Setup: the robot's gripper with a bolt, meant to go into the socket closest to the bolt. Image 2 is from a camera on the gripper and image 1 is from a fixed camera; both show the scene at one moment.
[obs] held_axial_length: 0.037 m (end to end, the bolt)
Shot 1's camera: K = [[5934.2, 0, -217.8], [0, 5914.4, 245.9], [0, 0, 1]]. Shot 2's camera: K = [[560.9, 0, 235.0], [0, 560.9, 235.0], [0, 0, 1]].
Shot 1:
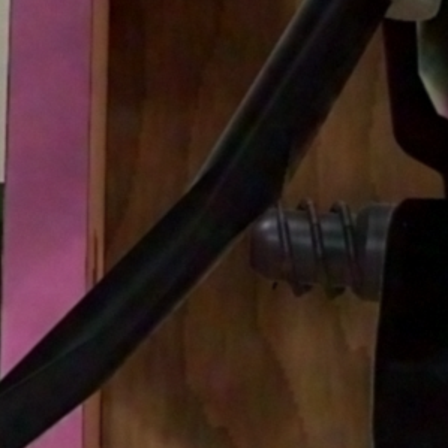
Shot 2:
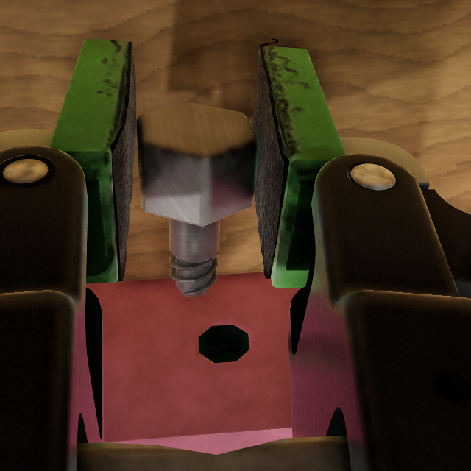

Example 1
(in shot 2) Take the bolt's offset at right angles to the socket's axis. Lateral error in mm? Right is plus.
-6 mm
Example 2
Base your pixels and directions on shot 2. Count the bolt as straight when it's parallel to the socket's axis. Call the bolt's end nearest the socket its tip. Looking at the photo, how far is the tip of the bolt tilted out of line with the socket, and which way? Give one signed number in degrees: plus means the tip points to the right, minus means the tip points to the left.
-5°
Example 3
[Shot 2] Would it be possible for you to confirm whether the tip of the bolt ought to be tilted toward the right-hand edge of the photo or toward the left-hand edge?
It ought to be tilted toward the right-hand edge.
